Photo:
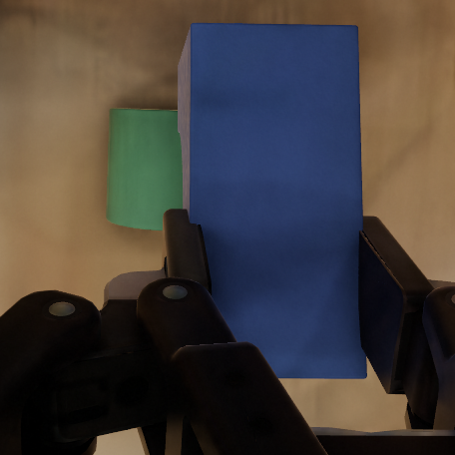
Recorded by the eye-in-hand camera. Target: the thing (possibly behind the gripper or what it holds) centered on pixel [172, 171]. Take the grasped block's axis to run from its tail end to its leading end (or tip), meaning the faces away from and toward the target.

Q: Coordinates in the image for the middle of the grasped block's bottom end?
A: (246, 205)

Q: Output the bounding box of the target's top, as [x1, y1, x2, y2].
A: [150, 110, 193, 230]

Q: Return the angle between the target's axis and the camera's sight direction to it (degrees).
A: 9

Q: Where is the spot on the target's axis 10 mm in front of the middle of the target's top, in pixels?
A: (176, 174)

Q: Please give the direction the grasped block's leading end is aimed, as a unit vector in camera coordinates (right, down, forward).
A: [-0.03, 0.11, 0.99]

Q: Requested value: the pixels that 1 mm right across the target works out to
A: 3.4

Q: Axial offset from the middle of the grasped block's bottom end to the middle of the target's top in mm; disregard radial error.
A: Hard to tell when looking along the axis: roughly 16 to 39 mm. A look from the side would settle it.

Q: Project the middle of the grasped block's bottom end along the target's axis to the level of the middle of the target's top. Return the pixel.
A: (228, 193)

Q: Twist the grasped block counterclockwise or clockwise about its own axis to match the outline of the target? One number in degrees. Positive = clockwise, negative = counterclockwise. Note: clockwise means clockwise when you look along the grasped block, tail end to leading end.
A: 0

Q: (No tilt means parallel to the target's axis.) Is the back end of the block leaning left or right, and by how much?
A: Left, 3°

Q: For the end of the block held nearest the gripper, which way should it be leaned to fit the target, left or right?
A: right

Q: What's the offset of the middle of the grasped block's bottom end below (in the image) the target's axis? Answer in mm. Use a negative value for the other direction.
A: 6.8

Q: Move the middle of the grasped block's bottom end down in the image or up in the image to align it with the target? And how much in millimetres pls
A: 6.8 mm up

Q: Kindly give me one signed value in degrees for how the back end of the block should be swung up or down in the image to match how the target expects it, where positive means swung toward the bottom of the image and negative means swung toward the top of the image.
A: +11°

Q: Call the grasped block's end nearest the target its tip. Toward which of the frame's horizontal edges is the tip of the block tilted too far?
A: Toward the bottom edge
